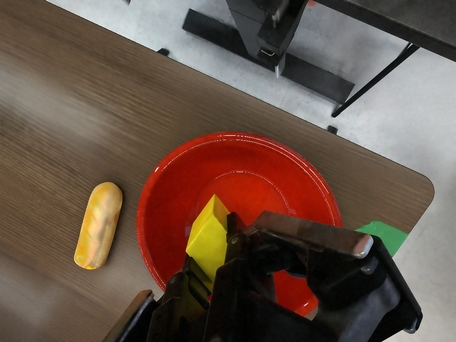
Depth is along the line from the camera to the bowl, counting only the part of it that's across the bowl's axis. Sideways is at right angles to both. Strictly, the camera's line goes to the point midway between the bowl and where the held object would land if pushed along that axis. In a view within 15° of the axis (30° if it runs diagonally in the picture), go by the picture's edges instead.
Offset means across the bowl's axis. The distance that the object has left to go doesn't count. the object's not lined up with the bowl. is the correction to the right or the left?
to the right

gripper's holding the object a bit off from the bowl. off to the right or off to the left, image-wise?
to the left

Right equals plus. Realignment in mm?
10.6 mm

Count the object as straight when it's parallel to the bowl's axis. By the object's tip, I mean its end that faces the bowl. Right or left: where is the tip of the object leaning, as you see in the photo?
left

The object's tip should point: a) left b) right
b

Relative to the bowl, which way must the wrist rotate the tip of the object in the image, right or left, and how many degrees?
Right, 13.1 degrees

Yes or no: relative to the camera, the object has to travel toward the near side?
No

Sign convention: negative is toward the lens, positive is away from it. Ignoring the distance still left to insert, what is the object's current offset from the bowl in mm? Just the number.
-6.2
